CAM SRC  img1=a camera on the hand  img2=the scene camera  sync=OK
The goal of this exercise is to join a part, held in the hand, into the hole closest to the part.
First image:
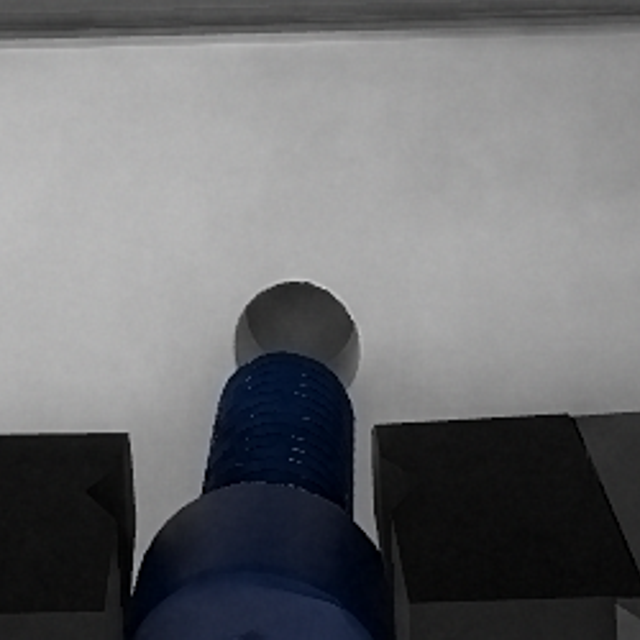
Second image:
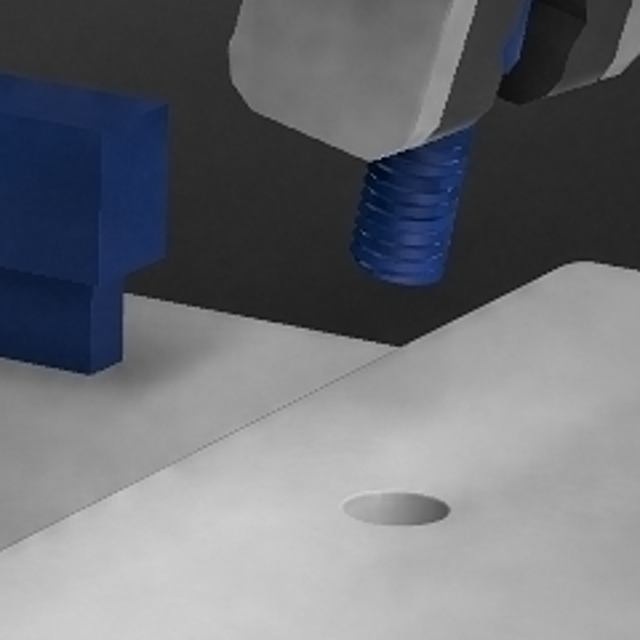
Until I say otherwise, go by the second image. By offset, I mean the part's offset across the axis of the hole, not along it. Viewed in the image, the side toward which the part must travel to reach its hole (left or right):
Right
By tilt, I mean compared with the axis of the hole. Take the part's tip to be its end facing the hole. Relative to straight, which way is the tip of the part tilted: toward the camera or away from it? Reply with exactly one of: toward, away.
away
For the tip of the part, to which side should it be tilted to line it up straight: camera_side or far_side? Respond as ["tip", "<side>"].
["tip", "camera_side"]
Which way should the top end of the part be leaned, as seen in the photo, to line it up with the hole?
Left
